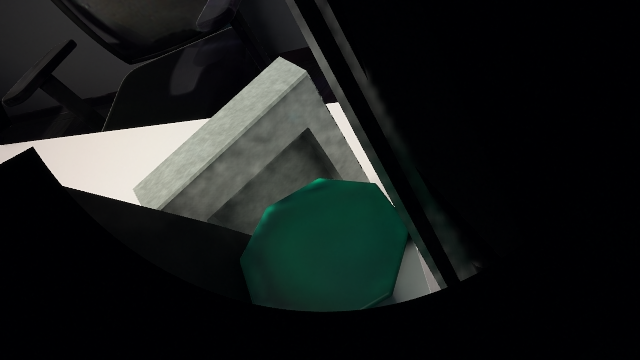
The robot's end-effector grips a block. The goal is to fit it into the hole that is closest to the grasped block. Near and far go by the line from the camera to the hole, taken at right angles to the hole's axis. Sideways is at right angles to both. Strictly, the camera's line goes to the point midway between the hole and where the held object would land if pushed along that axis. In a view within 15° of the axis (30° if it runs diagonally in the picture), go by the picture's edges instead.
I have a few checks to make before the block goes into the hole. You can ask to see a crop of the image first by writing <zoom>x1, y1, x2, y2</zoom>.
<zoom>100, 40, 420, 360</zoom>
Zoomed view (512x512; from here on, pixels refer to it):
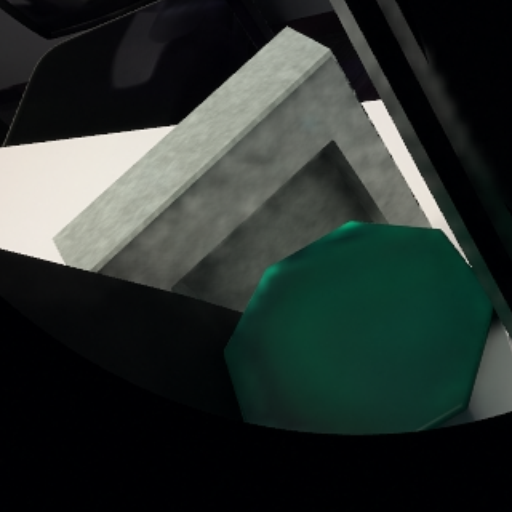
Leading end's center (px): (350, 306)
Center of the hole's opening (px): (306, 269)
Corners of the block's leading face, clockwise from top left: (257, 271), (357, 213), (422, 332), (344, 377)
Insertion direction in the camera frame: [-0.57, -0.48, 0.66]
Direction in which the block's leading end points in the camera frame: [-0.37, -0.62, 0.69]
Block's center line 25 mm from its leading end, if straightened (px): (441, 396)
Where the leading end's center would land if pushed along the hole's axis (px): (308, 264)
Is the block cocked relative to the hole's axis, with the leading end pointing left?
No
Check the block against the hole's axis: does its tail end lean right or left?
Left
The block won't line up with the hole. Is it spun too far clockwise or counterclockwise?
It's spun 5° too far clockwise.
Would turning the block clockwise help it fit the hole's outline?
No.
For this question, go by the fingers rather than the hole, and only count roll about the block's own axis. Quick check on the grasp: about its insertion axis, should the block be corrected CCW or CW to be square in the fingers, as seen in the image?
CCW
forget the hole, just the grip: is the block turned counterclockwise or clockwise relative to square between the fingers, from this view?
clockwise
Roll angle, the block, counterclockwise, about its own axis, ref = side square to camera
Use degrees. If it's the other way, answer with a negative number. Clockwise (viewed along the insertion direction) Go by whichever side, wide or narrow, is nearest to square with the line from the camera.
4
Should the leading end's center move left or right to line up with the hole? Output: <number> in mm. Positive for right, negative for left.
-1
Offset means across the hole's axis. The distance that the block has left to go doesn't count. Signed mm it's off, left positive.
-1 mm
